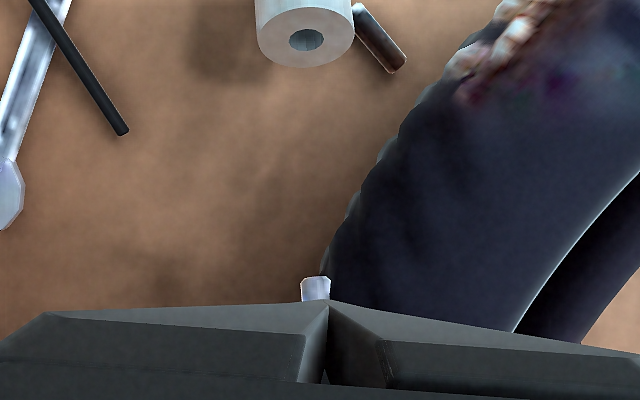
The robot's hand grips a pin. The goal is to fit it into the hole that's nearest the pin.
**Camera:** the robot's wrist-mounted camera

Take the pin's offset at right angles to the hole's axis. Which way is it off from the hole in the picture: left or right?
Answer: Left

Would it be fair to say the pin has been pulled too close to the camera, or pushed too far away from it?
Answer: pushed

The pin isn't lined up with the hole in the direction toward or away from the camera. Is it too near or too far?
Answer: Too far

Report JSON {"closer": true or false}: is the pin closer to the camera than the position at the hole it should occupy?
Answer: {"closer": false}
